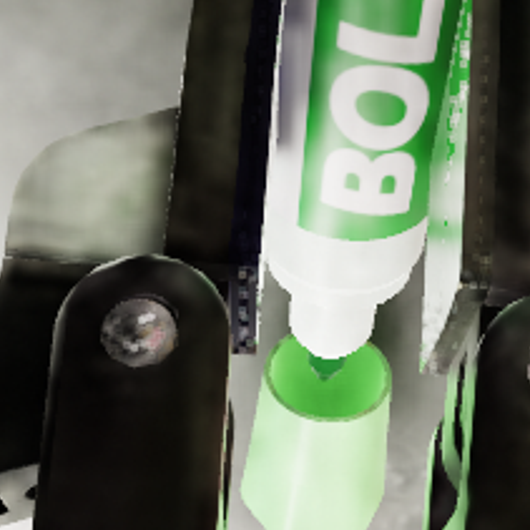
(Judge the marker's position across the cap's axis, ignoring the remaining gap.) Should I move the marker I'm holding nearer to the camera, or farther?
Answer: I should move it farther.
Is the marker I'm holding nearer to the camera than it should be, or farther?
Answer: It's nearer than it should be.
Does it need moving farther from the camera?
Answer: Yes.
